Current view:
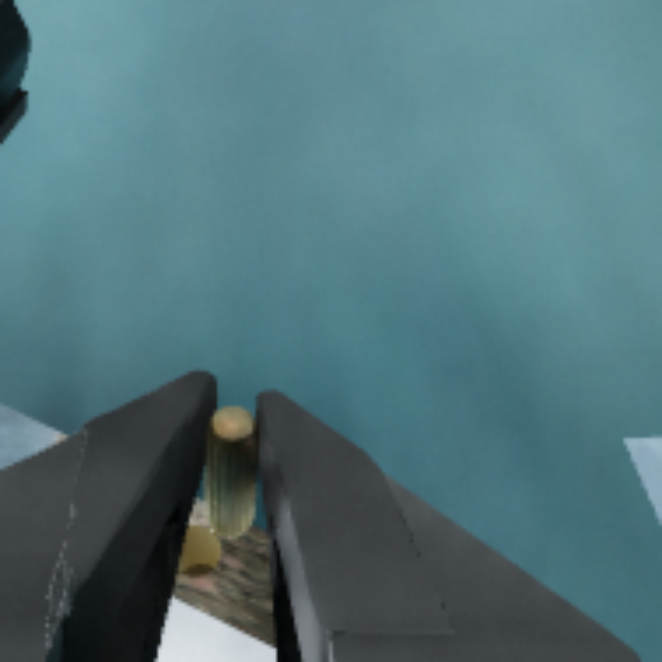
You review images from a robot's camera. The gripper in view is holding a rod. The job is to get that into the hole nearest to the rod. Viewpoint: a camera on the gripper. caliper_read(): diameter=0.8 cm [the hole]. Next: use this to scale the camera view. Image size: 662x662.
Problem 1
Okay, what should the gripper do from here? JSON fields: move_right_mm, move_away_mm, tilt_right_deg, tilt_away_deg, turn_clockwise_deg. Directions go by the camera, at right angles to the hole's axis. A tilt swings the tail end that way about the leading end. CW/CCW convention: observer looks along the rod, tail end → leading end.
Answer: {"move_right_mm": -5.9, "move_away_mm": -2.5, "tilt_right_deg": -5, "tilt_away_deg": -11, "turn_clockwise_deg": 0}
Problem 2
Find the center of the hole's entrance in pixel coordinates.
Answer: (195, 551)
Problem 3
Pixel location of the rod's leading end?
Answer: (229, 521)
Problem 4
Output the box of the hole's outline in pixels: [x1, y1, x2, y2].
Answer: [169, 525, 221, 577]
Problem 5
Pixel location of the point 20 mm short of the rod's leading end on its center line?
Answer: (232, 442)
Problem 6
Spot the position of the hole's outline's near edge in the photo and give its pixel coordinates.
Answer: (198, 577)
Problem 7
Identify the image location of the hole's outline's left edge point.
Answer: (169, 554)
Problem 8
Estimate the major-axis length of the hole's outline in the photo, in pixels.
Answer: 52 px
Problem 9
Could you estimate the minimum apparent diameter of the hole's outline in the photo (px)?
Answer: 51 px
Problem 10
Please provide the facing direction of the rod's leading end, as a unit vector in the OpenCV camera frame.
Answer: [0.01, 0.78, 0.62]
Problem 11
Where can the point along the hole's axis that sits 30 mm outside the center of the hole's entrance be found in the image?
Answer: (181, 471)
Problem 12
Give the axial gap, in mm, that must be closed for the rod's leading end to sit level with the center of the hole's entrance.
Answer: 3.8 mm
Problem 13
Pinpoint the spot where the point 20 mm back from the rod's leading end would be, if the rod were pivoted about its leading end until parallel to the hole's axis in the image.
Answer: (223, 467)
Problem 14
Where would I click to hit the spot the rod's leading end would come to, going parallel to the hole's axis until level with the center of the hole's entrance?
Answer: (230, 530)
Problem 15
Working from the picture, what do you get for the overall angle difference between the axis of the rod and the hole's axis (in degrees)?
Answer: 12 deg
